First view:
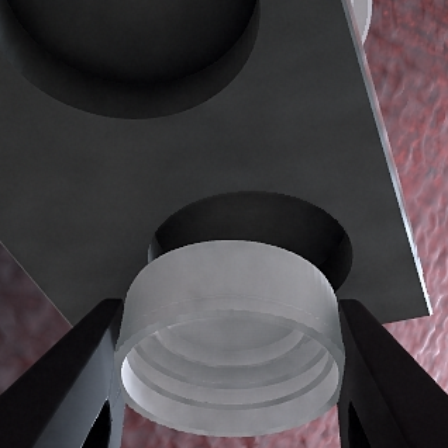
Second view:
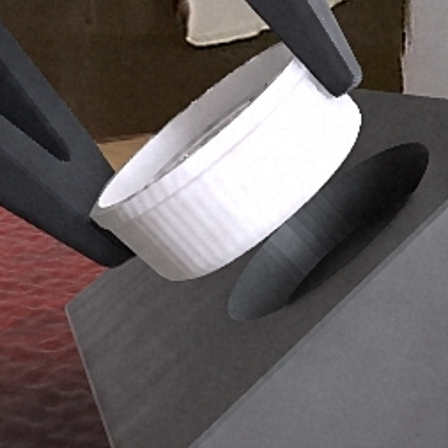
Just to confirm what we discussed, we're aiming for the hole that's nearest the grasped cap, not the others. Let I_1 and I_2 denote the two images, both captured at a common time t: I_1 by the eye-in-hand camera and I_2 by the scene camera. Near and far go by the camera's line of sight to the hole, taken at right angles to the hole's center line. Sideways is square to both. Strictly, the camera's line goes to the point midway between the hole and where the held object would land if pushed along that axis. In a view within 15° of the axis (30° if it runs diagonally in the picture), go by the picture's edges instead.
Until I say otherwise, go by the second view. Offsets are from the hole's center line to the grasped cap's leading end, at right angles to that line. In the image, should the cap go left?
No
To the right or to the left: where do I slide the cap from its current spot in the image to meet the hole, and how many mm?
To the right, 3.0 mm
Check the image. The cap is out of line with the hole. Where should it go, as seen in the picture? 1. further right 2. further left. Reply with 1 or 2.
1
